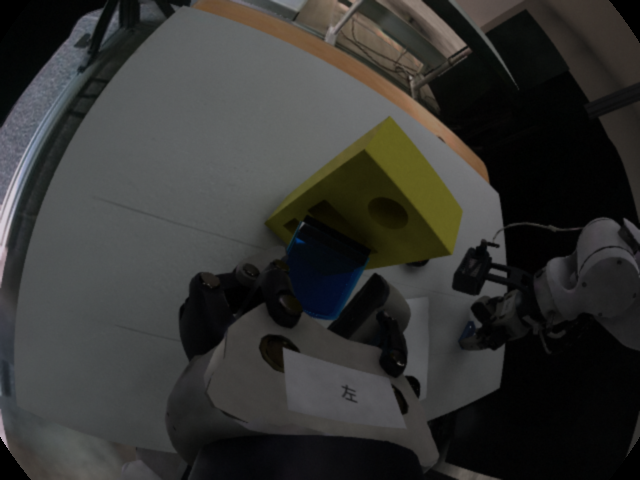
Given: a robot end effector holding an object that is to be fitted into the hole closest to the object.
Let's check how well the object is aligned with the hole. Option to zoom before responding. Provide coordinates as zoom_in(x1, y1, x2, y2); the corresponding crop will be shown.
zoom_in(210, 150, 420, 360)
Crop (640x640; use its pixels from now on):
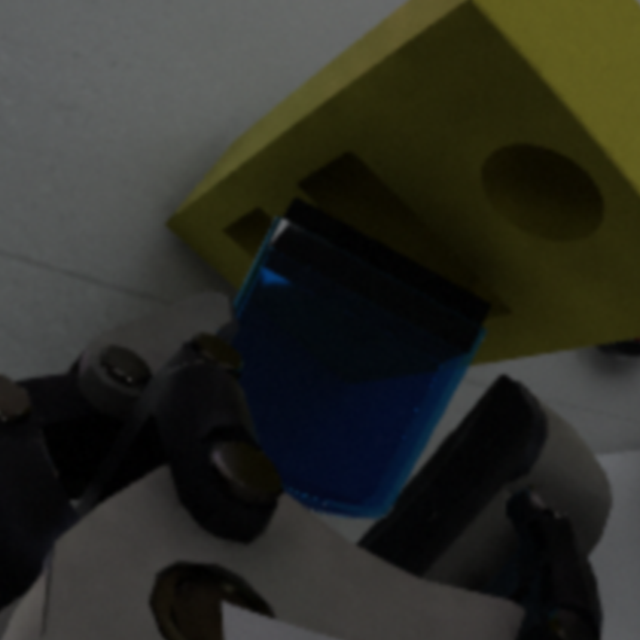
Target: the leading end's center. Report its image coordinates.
(386, 258)
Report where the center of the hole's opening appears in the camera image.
(403, 247)
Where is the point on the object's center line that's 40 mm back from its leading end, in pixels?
(301, 424)
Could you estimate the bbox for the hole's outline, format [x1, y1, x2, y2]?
[294, 149, 514, 327]
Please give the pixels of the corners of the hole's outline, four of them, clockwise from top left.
(294, 183), (350, 149), (514, 312), (447, 327)
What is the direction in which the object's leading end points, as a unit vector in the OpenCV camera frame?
[0.45, -0.85, 0.28]
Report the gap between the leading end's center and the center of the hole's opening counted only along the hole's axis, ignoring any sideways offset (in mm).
6.7 mm
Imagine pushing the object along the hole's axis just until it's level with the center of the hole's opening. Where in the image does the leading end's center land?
(400, 236)
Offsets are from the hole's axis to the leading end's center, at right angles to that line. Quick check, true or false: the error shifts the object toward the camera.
True
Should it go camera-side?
No.
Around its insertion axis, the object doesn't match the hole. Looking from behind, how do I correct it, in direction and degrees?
Clockwise by 18°
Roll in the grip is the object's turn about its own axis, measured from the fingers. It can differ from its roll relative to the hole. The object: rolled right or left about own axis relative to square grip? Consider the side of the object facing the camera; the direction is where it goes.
left
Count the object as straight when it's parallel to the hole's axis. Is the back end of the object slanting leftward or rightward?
It slants rightward.
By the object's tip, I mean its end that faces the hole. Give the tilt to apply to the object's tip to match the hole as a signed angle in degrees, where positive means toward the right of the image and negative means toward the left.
+5°
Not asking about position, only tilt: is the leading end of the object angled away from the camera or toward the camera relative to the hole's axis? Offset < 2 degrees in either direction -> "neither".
toward
